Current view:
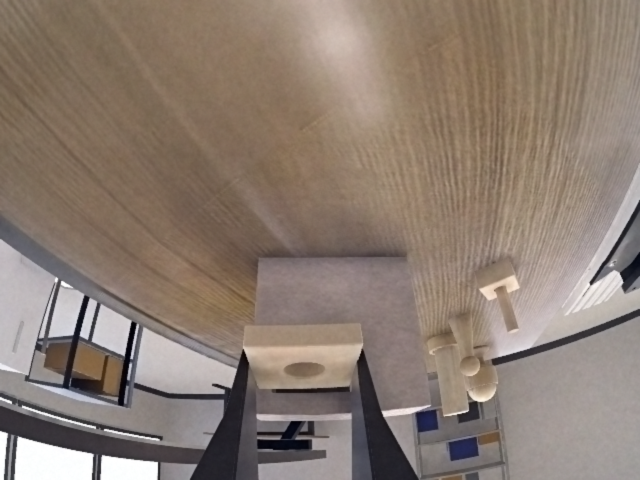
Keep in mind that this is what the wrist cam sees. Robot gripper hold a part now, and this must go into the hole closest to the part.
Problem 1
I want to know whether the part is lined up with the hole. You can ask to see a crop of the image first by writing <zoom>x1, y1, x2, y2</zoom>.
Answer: <zoom>220, 290, 390, 460</zoom>
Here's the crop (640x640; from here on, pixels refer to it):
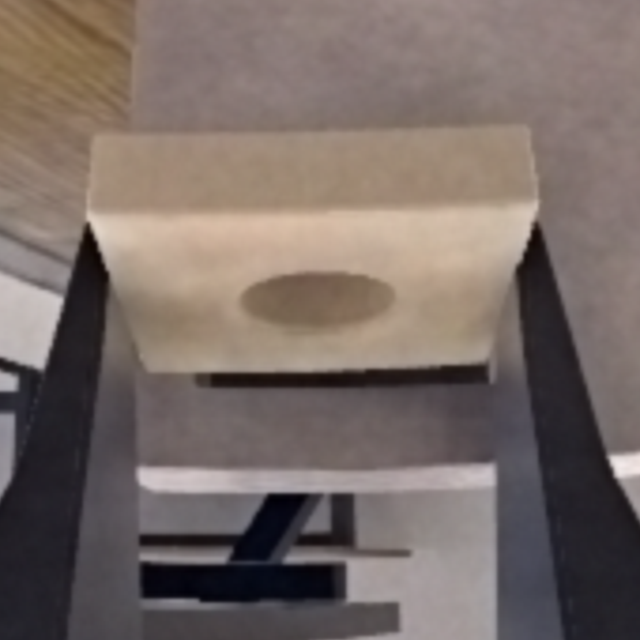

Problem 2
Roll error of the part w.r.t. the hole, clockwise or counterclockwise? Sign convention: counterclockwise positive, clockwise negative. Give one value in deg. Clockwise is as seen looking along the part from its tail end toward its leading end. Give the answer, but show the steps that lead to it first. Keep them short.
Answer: Across its leading end, its midline runs from [145, 340] to [484, 331]
Matched to the hole, that would run from [145, 337] to [485, 334]
So it's rolled about 1° counterclockwise
Final answer: +1

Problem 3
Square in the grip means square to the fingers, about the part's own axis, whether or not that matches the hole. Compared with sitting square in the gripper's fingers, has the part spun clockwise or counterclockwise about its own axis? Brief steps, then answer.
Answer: Across its leading end, its midline runs from [145, 340] to [484, 331]
Square in the fingers, that would run from [145, 335] to [485, 336]
So it's rolled about 2° counterclockwise
Final answer: counterclockwise

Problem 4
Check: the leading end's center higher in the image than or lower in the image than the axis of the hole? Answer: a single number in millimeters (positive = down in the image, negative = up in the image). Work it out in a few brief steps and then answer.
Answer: Leading end at [315, 339], hole at [355, 352]
Gap along the axis ≈ 13.5 mm
Pushed straight in, it lands at [315, 358]
Its miss has a component of 6.7 px down in the image
Scale that way ≈ 7.05 px/mm
Offset = 6.7 / 7.05 = 1.0 mm
Final answer: +1.0

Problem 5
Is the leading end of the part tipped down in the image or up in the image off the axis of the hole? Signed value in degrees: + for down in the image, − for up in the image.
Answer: +9

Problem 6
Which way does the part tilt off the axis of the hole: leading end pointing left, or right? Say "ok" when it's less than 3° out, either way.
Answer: ok
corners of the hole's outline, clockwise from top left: [195, 317], [511, 312], [516, 381], [194, 387]
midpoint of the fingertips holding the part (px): [320, 242]
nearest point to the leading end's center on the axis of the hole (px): [358, 332]
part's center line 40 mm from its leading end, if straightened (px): [315, 258]
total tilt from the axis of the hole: 9°
